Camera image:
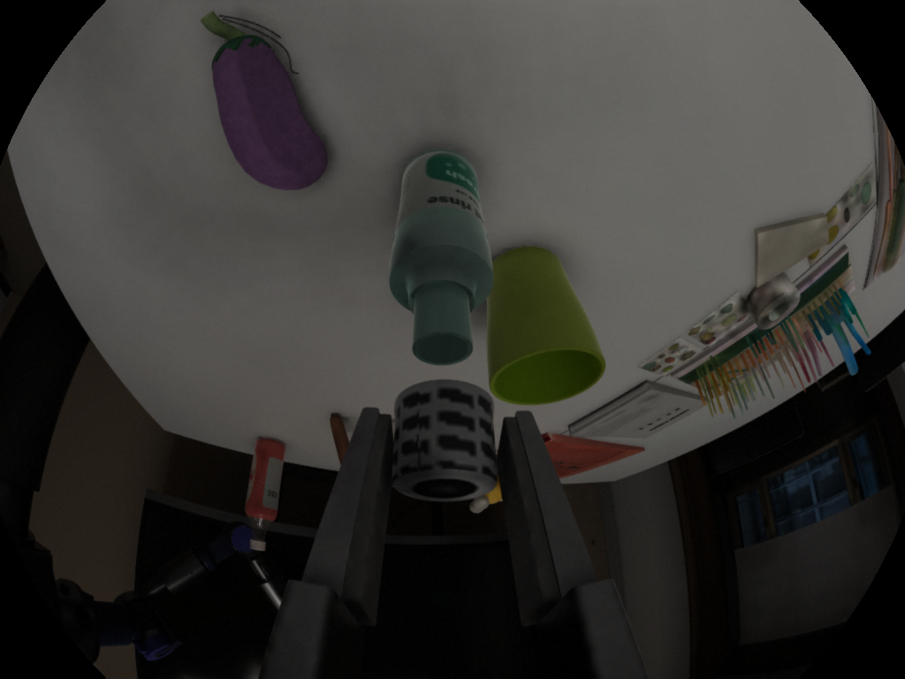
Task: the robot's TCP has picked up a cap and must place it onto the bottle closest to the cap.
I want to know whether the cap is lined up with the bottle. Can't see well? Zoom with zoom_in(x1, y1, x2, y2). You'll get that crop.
zoom_in(300, 270, 590, 560)
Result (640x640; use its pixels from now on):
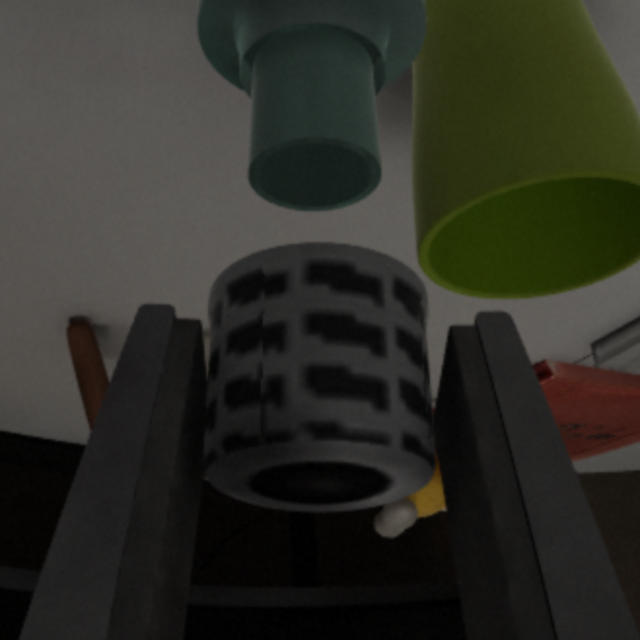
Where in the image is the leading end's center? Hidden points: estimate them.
(318,307)
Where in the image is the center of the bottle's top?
(314,177)
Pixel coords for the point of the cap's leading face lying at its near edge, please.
(317,241)
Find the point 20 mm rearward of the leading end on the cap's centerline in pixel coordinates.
(319,457)
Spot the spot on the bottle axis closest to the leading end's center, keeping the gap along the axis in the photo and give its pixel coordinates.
(318,327)
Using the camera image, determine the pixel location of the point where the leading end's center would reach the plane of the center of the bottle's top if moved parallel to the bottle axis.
(314,150)
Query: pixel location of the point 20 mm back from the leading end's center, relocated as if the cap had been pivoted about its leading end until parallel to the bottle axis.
(322,464)
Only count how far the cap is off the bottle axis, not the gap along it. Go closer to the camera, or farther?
Farther.
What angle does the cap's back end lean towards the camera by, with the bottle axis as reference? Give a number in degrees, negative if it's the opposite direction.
8.3
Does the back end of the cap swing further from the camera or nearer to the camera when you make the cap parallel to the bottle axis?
further
